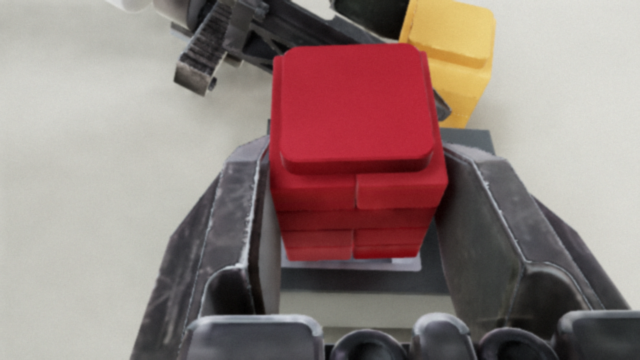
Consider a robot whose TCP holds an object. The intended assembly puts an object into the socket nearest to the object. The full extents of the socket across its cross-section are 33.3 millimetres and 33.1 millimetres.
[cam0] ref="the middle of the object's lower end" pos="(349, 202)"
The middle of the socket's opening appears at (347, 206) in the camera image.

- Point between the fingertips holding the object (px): (349, 156)
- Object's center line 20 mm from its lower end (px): (351, 163)
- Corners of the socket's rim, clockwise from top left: (289, 155), (401, 160), (413, 263), (285, 259)
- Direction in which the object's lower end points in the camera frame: [0.03, 0.49, 0.87]
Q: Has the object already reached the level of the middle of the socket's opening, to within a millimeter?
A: No
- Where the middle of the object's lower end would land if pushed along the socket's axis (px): (346, 213)
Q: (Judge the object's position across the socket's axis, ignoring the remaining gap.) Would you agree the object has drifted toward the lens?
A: Yes
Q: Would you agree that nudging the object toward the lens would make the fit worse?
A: Yes
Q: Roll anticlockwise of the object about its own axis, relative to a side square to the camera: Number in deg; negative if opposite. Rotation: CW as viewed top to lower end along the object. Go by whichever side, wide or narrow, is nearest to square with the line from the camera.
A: +5
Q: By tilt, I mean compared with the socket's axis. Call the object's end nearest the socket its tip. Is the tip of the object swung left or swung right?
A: It's swung right.
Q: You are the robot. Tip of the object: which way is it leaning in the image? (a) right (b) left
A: a
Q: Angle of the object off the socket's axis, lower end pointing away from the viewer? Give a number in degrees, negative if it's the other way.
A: +5
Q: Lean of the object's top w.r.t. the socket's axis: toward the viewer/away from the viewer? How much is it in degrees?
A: 5° toward
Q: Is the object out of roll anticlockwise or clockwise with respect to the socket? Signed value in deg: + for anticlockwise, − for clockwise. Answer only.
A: +1
